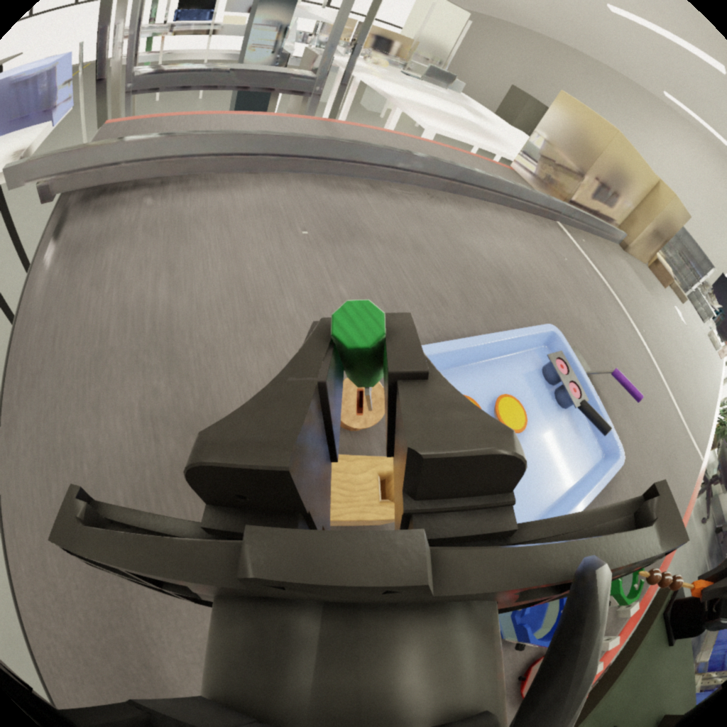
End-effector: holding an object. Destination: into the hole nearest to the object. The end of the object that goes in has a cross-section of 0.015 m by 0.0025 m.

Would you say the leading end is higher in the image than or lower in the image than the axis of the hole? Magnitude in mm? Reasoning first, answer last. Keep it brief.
Leading end at (370, 399), hole at (360, 402)
Gap along the axis ≈ 29.0 mm
Pushed straight in, it lands at (370, 396)
Its miss has a component of 6.0 px toward the top of the picture
Scale that way ≈ 1.36 px/mm
Offset = 6.0 / 1.36 = 4.4 mm
Answer: Higher, 4.4 mm

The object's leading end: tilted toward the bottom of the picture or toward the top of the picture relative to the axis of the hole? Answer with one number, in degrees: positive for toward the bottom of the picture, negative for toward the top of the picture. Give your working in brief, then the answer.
Leading end at (370, 399)
50 mm back along its center line: (367, 381)
If it were straight, that would be at (369, 408)
The difference has a component of 26.2 px toward the top of the picture
At about 2.0 px/mm, that's 26.2 / 2.0 = 13.1 mm
Its tail end leans asin(13.1 / 50) = 15° that way, so its leading end points toward the bottom of the picture
Answer: 15

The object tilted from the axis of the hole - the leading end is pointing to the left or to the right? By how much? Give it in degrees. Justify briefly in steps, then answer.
Leading end at (370, 399)
50 mm back along its center line: (367, 381)
If it were straight, that would be at (369, 408)
The difference has a component of 1.9 px to the left
At about 2.0 px/mm, that's 1.9 / 2.0 = 1.0 mm
Its tail end leans asin(1.0 / 50) = 1° that way, so its leading end points to the right
Answer: Right, 1°

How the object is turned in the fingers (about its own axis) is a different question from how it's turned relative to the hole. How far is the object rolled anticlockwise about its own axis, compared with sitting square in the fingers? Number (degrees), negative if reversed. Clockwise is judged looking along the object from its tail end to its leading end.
0

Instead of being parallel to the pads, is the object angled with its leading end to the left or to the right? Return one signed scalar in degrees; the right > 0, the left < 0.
1
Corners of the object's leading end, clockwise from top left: (368, 388), (371, 388), (372, 410), (368, 410)
